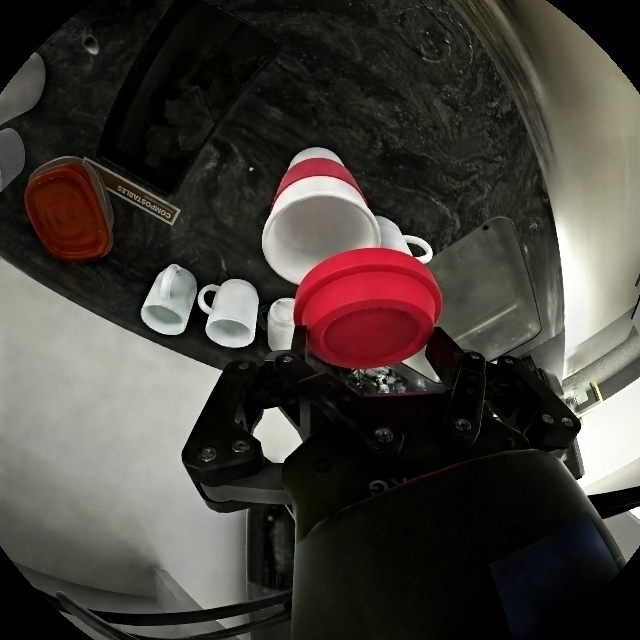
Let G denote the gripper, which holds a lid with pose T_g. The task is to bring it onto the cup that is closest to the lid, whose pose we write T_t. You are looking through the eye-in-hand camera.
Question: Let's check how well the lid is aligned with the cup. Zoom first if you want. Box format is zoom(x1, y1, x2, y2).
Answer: zoom(190, 80, 510, 400)
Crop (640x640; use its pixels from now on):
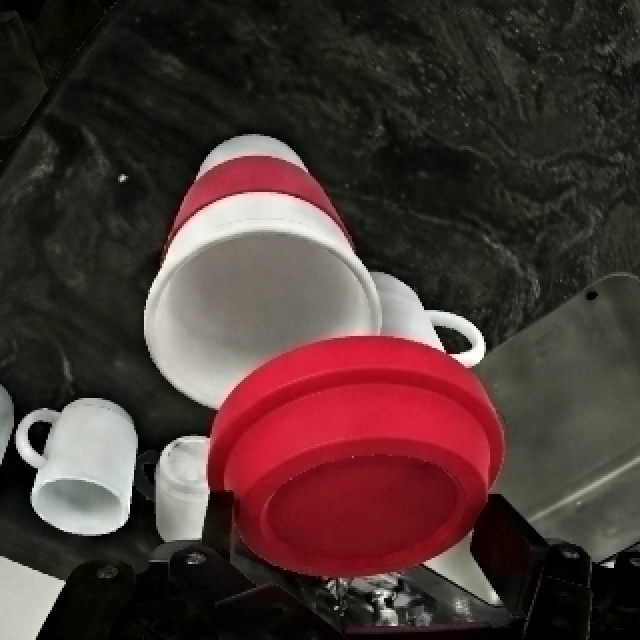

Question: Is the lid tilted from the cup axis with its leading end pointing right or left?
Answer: Right

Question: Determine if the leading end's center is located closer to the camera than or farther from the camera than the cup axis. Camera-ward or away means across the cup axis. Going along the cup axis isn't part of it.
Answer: Farther

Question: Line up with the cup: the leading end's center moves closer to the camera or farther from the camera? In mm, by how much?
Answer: 16 mm closer

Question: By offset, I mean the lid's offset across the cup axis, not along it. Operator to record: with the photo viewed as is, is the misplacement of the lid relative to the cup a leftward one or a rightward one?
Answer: Rightward

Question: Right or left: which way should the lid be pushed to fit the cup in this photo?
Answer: It should be pushed to the left.

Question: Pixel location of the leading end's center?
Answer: (353, 446)

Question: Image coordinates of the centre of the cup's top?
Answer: (263, 334)

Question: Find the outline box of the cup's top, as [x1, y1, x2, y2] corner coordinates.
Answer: [144, 226, 381, 417]

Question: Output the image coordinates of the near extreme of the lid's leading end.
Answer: (346, 334)

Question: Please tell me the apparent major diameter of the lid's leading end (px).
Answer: 282

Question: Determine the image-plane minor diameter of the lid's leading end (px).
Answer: 187

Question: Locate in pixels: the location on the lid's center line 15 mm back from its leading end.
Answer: (358, 483)

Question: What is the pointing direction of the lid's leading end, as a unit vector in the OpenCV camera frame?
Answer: [0.00, -0.80, 0.60]

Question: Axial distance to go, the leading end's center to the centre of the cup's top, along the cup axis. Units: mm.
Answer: 47 mm

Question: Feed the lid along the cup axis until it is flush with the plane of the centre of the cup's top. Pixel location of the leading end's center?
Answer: (334, 356)
